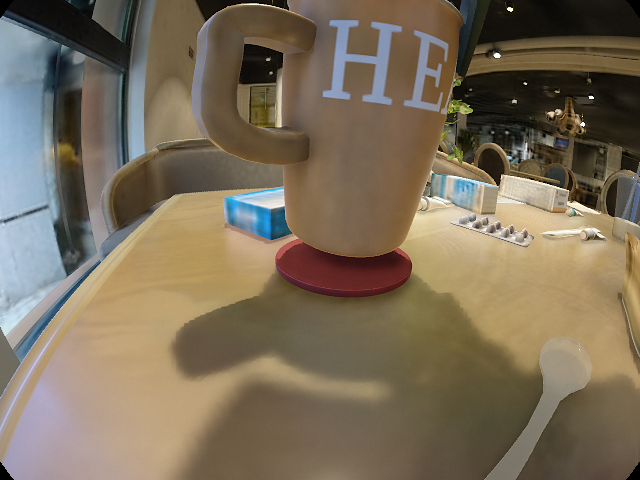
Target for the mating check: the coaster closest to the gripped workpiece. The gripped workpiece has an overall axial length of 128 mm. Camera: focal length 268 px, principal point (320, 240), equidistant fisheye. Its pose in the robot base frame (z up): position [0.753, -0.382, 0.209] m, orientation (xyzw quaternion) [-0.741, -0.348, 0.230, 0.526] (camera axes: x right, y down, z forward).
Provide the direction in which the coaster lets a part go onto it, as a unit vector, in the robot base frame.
[0.00, 0.00, -1.00]

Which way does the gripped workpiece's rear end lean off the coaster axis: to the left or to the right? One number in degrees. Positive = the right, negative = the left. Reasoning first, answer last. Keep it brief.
Leading end at (346, 223)
50 mm back along its center line: (358, 144)
If it were straight, that would be at (350, 142)
The difference has a component of 8.0 px to the right
At about 1.76 px/mm, that's 8.0 / 1.76 = 4.5 mm
Its rear end leans asin(4.5 / 50) = 5° that way, so its leading end points to the left
Answer: 5

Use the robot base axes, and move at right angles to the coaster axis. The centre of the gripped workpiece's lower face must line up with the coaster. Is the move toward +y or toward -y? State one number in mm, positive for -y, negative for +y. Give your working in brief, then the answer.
Move to the right ≈ -0.2 mm, along [0.73, 0.68, 0.00]
Move further from the camera ≈ -1.6 mm, along [-0.68, 0.73, 0.00]
y: -0.2 × 0.68 + -1.6 × 0.73 = -1.3 mm
Answer: 1.3

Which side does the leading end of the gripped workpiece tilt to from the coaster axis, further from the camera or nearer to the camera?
Further

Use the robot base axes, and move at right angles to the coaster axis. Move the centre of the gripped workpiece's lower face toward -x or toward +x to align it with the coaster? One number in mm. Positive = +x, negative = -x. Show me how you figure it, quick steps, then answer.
Move to the right ≈ -0.2 mm, along [0.73, 0.68, 0.00]
Move further from the camera ≈ -1.6 mm, along [-0.68, 0.73, 0.00]
x: -0.2 × 0.73 + -1.6 × -0.68 = 0.9 mm
Answer: 0.9

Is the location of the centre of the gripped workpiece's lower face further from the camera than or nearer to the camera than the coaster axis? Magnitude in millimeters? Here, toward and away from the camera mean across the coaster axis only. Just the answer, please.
1.6 mm further

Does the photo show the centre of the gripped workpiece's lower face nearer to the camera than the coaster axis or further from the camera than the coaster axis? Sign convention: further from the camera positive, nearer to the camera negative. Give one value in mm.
1.6
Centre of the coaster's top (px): (344, 254)
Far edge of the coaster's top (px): (345, 233)
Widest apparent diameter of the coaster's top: 138 px
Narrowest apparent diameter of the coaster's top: 56 px
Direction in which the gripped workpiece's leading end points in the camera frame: [-0.09, 0.85, 0.52]
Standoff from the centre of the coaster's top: 20.2 mm
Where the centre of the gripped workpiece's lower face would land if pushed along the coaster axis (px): (344, 253)
